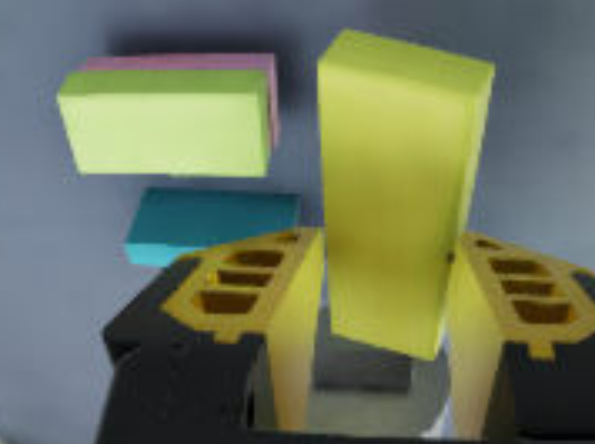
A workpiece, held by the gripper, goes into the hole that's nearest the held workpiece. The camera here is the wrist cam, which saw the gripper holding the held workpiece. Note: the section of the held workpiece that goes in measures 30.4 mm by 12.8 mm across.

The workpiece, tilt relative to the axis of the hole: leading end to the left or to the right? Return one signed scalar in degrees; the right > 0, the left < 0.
0.7

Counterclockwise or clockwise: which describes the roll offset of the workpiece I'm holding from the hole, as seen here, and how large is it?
Clockwise, 16.3°.

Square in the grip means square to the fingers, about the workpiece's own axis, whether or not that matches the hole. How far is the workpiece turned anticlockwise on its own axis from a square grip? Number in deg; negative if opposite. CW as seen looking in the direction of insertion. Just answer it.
-17.1

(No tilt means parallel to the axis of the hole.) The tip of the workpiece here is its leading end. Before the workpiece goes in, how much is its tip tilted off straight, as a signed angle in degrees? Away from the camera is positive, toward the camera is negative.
+4.1°

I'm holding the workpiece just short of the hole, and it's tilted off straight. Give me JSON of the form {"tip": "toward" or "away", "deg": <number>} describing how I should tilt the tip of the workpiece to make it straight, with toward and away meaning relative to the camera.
{"tip": "toward", "deg": 4.1}

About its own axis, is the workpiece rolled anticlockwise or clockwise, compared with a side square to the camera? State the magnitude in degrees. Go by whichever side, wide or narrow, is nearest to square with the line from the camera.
15.7° clockwise

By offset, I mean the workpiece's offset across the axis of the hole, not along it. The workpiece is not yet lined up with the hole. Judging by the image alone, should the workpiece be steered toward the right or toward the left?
Toward the left

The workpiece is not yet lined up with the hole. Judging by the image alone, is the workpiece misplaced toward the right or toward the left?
Toward the right

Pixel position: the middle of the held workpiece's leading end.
(389, 332)

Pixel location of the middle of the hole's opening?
(359, 372)

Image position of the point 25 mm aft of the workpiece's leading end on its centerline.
(392, 281)

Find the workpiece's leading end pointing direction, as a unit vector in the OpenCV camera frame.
[-0.06, 0.57, 0.82]

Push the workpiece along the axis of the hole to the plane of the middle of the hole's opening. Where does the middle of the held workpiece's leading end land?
(385, 372)
